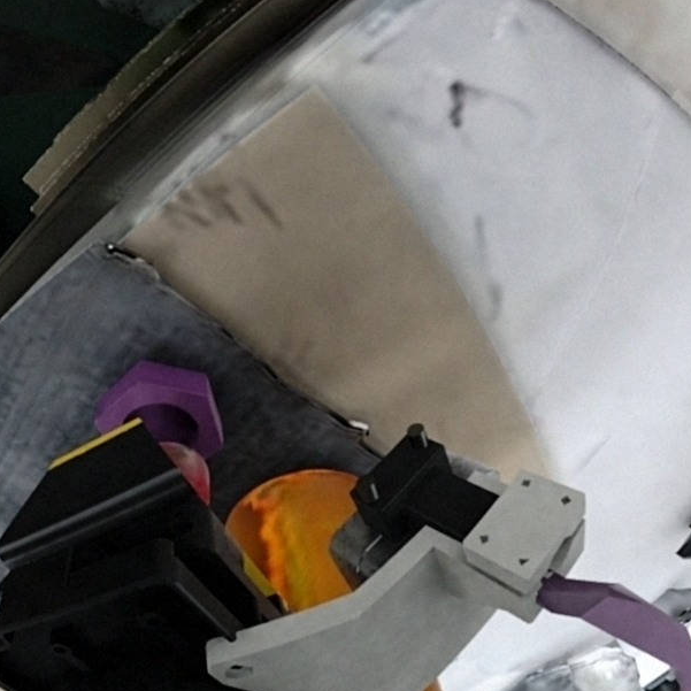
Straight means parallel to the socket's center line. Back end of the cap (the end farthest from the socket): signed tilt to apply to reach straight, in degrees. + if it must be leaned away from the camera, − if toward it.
5.8°
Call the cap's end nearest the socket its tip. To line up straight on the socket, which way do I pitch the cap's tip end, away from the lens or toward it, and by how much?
Toward the lens, 5.8°
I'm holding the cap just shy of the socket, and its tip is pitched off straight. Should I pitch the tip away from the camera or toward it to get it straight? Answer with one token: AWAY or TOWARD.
TOWARD
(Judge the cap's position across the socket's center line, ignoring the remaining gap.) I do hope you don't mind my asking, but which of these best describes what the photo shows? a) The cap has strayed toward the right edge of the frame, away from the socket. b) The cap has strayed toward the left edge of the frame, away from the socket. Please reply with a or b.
a
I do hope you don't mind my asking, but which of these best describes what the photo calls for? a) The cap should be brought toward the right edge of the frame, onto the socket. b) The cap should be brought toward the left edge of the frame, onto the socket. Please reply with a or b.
b
